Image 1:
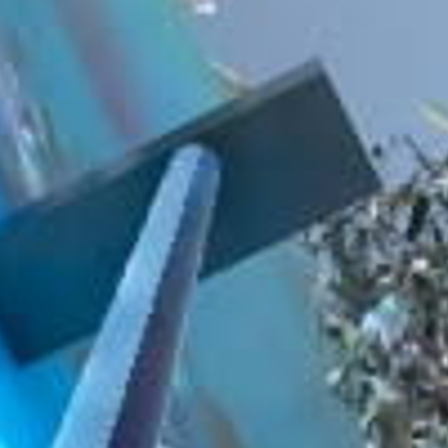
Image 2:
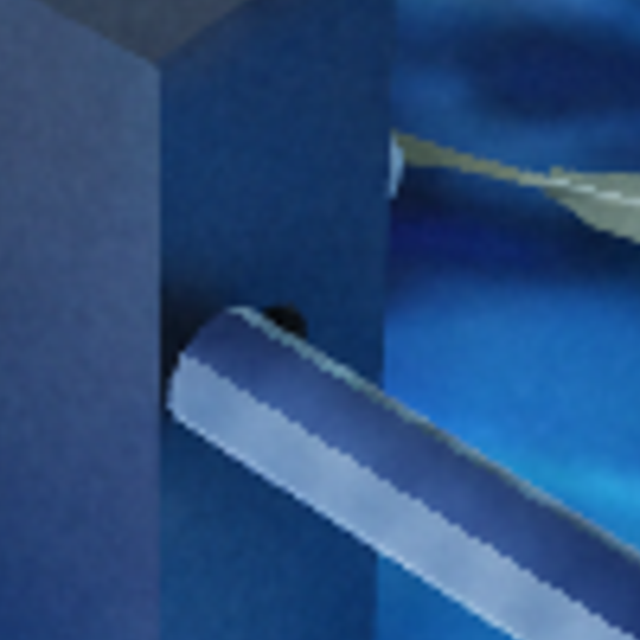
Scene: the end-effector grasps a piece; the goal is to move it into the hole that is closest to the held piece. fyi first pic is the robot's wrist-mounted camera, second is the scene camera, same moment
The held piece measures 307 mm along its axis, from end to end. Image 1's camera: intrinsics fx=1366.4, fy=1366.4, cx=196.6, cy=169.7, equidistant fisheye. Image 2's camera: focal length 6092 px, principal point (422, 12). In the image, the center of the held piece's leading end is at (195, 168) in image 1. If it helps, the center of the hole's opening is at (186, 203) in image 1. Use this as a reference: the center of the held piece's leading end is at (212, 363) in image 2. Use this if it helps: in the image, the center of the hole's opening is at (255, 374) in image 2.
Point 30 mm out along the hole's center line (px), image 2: (548, 545)
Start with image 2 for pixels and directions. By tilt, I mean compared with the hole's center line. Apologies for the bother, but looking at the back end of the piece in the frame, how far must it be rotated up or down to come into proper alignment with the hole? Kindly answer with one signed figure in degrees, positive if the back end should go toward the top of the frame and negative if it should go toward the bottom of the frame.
+2°
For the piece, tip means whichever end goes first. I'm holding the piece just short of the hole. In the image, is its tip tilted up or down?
Up
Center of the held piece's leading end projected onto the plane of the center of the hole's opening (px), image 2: (207, 360)
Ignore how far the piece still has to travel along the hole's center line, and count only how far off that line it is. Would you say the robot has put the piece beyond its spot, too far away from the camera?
No
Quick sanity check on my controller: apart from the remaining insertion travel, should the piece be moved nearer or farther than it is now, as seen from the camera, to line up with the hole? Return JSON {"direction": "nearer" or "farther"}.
{"direction": "farther"}
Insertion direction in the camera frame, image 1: [0.03, -0.21, 0.98]
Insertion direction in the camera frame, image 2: [-0.77, -0.41, 0.49]
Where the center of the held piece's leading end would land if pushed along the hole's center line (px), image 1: (195, 168)
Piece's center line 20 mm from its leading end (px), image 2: (406, 486)
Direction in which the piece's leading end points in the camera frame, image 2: [-0.76, -0.44, 0.47]
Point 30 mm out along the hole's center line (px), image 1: (180, 240)
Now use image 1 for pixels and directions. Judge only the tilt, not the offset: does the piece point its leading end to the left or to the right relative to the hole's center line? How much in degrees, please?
Right, 2 degrees
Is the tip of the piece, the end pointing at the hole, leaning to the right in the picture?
Yes
